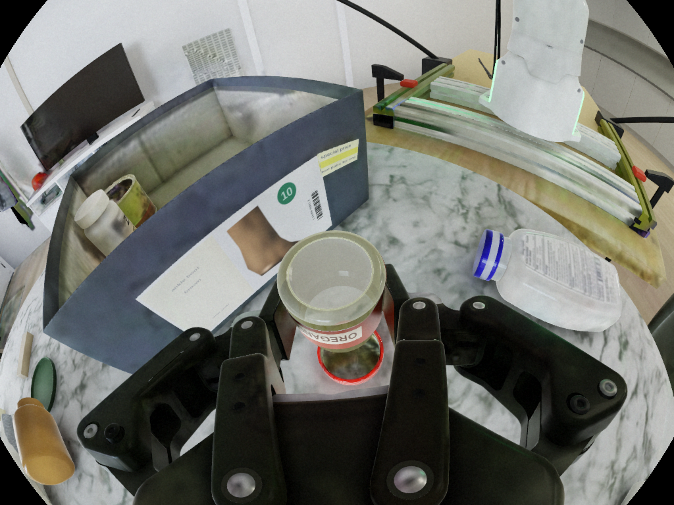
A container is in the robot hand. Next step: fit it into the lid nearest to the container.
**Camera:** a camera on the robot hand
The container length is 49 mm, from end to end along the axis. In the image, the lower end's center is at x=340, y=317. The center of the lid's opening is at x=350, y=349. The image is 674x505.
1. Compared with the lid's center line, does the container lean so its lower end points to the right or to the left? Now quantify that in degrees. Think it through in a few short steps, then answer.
Lower end at x=340, y=317
30 mm back along its center line: x=334, y=292
If it were straight, that would be at x=332, y=292
The difference has a component of 1.3 px to the right
At about 2.23 px/mm, that's 1.3 / 2.23 = 0.6 mm
Its upper end leans asin(0.6 / 30) = 1° that way, so its lower end points to the left
Answer: 1° left
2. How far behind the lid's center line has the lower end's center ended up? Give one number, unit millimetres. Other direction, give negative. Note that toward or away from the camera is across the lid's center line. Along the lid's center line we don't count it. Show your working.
Lower end at x=340, y=317, lid at x=350, y=349
Gap along the axis ≈ 35.4 mm
Pushed straight in, it lands at x=346, y=337
Its miss has a component of 13.0 px away from the viewer
Scale that way ≈ 1.42 px/mm
Offset = 13.0 / 1.42 = 9.2 mm
Answer: 9.2
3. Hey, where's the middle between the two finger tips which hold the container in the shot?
x=335, y=287
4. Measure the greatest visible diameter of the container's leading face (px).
73
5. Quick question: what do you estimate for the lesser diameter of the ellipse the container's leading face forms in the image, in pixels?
66
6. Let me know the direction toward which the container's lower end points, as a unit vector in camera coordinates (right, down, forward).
[0.10, 0.59, 0.80]
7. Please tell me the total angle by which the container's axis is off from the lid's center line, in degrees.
1
